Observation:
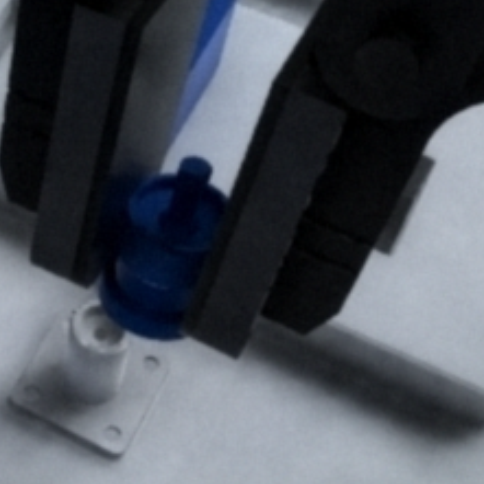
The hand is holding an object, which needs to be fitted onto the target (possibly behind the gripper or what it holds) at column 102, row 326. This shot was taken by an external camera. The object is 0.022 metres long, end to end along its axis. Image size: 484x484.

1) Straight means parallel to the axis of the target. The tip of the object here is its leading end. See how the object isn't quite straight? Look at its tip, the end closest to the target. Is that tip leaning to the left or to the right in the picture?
Left
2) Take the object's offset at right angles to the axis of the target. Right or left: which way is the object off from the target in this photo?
It's off to the right.
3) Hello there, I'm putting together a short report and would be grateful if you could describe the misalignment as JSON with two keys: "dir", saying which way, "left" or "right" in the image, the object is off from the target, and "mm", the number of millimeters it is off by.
{"dir": "right", "mm": 5.4}
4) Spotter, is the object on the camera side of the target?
Yes
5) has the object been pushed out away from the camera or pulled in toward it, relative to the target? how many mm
pulled in toward the camera, 3.8 mm
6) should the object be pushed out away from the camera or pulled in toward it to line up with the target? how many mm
pushed out away from the camera, 3.8 mm
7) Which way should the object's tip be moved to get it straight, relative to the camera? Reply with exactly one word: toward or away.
away
